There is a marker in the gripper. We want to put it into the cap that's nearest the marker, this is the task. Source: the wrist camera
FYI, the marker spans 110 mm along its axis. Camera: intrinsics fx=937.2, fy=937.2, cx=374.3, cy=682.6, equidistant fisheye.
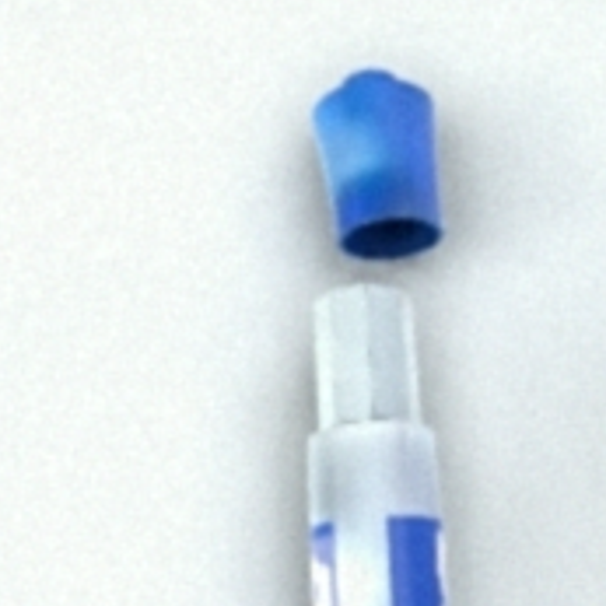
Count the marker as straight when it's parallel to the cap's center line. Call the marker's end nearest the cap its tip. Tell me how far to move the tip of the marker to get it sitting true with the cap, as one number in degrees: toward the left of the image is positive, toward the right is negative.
3.2°
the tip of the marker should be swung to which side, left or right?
left
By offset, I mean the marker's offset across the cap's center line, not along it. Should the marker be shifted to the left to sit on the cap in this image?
No
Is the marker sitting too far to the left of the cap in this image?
Yes
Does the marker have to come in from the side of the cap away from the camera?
No
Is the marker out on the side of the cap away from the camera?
No
